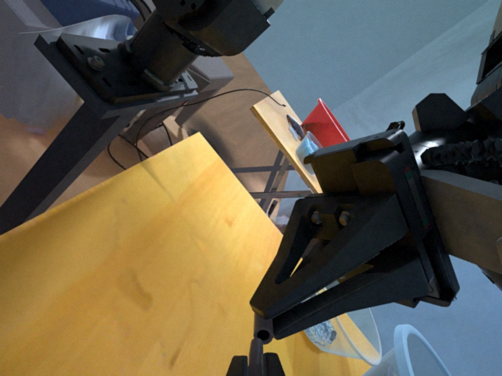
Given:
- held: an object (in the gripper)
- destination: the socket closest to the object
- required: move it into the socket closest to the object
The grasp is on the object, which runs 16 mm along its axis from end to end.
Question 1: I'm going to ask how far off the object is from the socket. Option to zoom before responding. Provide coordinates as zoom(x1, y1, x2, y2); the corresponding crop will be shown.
zoom(190, 236, 330, 376)
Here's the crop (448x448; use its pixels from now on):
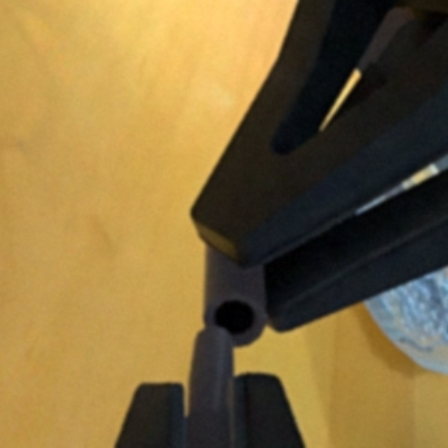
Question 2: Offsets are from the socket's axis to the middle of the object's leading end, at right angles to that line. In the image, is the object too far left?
Yes
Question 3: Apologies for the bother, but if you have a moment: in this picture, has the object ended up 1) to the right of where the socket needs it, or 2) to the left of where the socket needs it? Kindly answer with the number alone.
2
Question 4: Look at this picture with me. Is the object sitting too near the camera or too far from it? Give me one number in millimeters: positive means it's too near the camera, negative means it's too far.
+9 mm
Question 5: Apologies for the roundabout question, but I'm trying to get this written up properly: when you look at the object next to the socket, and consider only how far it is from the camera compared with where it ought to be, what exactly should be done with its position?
Move it farther from the camera
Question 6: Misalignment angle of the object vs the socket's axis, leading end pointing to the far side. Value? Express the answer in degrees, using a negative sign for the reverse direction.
0
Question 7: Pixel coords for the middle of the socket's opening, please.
(234, 320)
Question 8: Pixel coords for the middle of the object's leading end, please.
(213, 343)
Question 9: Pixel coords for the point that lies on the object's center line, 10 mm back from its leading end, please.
(209, 415)
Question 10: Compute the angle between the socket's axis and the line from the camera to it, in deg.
40°
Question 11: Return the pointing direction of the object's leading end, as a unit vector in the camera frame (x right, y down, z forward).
[0.06, -0.20, 0.98]
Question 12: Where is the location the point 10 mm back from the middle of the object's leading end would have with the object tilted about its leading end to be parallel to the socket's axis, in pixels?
(210, 414)
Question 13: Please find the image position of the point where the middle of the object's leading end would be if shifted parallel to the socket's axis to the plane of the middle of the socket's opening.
(217, 260)
